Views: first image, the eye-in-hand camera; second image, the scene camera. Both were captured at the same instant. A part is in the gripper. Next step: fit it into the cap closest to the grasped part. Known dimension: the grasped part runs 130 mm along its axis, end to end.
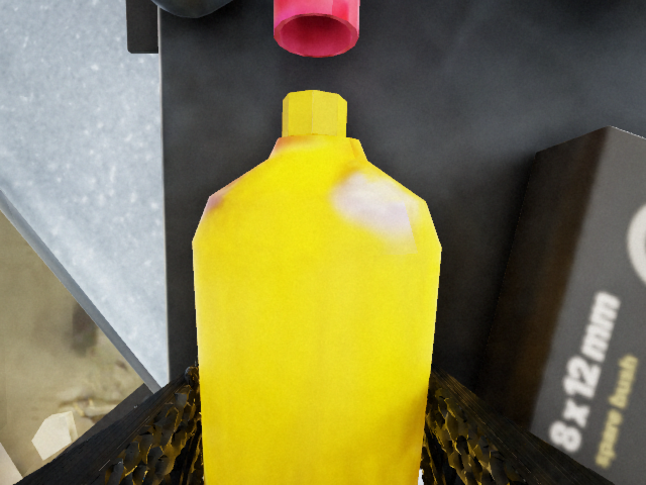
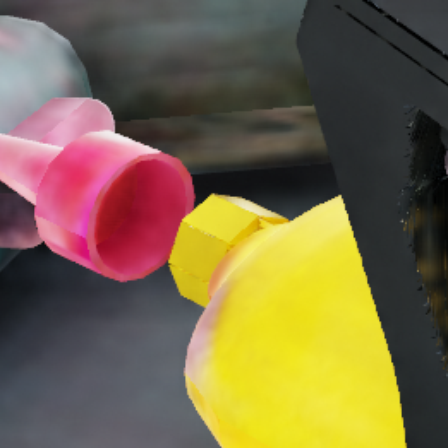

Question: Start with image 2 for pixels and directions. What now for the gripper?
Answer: It's lined up and straight, so guide it straight in.
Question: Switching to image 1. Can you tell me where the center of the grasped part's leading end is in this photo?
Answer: (314, 101)
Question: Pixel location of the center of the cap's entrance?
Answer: (315, 37)
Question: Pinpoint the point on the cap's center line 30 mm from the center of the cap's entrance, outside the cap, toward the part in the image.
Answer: (311, 168)
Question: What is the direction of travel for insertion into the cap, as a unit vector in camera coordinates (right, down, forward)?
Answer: [0.04, -0.99, -0.13]
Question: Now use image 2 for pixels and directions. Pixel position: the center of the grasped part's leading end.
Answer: (211, 246)
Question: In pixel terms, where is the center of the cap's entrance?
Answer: (140, 217)
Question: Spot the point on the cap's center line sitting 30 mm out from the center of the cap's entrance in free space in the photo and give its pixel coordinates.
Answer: (289, 290)
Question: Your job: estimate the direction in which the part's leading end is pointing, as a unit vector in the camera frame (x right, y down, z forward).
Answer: [-0.63, -0.35, 0.69]
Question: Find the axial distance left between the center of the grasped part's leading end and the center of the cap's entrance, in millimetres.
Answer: 14.5
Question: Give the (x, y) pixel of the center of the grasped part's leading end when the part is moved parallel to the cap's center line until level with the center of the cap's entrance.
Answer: (141, 212)
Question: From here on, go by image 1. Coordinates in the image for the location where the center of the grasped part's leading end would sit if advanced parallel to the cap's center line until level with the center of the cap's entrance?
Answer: (317, 35)
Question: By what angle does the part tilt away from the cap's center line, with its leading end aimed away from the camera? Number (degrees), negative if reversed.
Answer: 0
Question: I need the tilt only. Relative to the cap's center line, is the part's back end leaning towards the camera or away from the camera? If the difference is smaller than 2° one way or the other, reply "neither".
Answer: neither
